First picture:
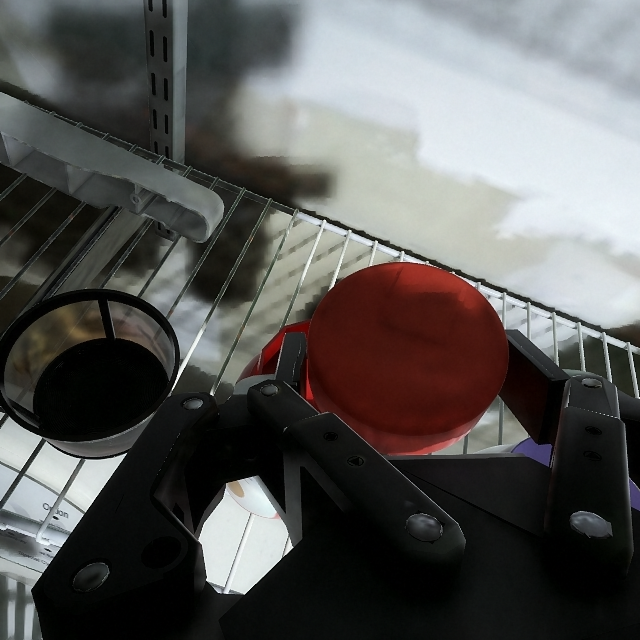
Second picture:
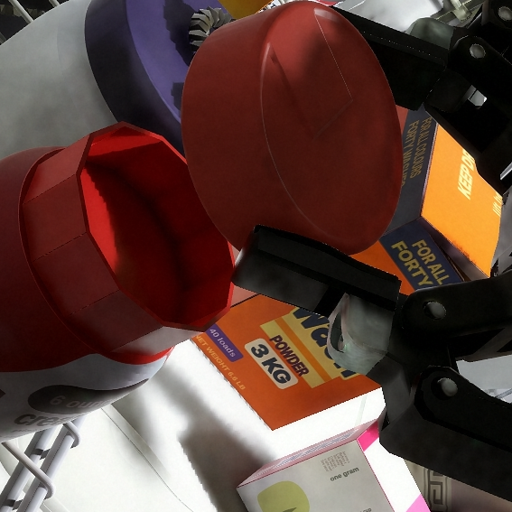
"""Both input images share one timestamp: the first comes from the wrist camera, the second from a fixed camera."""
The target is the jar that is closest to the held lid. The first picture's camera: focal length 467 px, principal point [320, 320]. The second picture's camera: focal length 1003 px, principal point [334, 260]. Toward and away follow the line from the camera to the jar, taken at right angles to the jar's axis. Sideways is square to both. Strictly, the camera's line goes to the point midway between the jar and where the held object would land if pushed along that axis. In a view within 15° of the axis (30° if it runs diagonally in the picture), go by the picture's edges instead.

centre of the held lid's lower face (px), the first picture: [398, 367]
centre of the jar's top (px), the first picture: [328, 377]
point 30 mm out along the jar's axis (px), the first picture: [351, 341]
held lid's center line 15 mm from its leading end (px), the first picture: [403, 347]
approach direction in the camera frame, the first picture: [-0.25, 0.53, 0.81]
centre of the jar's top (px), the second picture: [164, 224]
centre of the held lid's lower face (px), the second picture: [267, 145]
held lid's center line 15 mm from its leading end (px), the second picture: [313, 133]
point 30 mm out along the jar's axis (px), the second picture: [257, 175]
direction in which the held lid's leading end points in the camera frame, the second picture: [-0.80, 0.14, 0.58]
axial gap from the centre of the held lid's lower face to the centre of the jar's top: 27 mm
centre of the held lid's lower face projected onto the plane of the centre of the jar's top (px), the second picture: [187, 189]
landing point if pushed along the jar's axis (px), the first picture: [372, 397]
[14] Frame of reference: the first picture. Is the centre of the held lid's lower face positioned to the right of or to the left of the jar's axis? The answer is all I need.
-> right
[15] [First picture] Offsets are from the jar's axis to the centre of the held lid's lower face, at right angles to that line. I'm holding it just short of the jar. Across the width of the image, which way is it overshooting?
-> To the right.
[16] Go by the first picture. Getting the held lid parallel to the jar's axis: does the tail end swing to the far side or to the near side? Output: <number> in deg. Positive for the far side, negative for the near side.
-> +10.7
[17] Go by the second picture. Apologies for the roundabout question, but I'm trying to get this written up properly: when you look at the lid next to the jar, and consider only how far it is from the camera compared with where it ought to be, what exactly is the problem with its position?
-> It's too far from the camera
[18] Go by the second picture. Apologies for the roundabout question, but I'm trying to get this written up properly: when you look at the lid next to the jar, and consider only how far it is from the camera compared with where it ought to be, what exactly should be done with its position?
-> Move it closer to the camera
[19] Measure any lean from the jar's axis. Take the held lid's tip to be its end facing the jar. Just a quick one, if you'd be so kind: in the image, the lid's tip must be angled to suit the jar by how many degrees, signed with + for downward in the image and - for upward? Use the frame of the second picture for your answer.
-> +10.5°
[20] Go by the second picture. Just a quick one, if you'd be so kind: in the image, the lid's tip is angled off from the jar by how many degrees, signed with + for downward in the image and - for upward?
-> -10.5°
